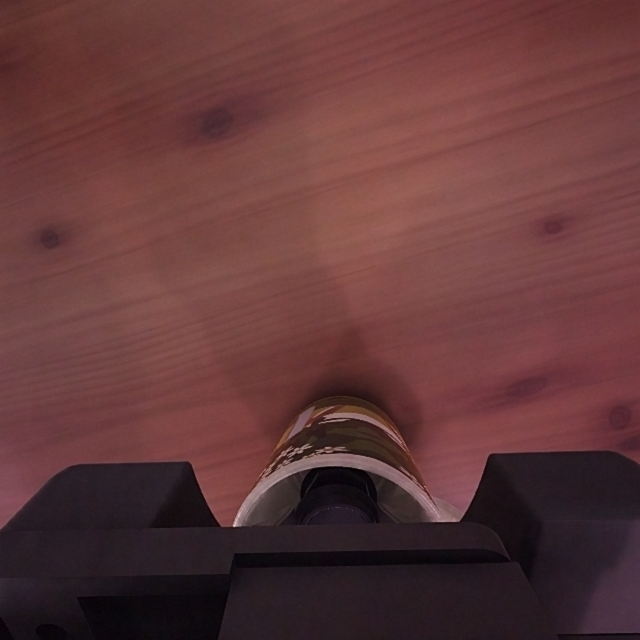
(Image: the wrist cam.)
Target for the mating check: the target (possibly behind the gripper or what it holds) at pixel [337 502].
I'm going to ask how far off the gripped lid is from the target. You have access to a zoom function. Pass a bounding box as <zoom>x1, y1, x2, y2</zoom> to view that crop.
<zoom>260, 440, 400, 580</zoom>
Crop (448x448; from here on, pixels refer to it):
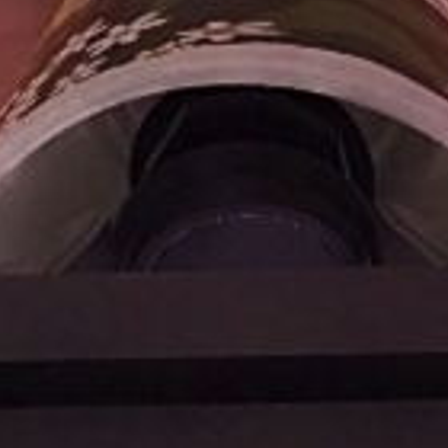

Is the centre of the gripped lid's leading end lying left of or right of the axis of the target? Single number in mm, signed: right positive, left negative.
-0.2

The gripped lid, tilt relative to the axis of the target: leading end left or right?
Left

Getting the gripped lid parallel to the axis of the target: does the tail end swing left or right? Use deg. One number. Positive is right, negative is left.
-5

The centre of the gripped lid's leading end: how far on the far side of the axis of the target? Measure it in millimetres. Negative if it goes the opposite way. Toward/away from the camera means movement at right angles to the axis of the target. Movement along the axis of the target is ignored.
1.0

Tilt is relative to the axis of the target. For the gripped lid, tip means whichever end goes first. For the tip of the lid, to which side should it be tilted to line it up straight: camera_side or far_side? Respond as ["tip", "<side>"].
["tip", "far_side"]

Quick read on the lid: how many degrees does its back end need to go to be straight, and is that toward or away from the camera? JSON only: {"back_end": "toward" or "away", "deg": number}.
{"back_end": "toward", "deg": 9}

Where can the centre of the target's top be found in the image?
x=249, y=200

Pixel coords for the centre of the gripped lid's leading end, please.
x=245, y=253

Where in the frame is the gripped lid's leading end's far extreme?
x=238, y=358

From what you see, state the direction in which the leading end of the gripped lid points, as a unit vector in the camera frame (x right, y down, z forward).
[0.01, -0.27, 0.96]

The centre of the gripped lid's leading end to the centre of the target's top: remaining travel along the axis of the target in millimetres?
9.1 mm

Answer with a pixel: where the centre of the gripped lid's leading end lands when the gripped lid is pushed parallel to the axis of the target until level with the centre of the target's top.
x=247, y=207
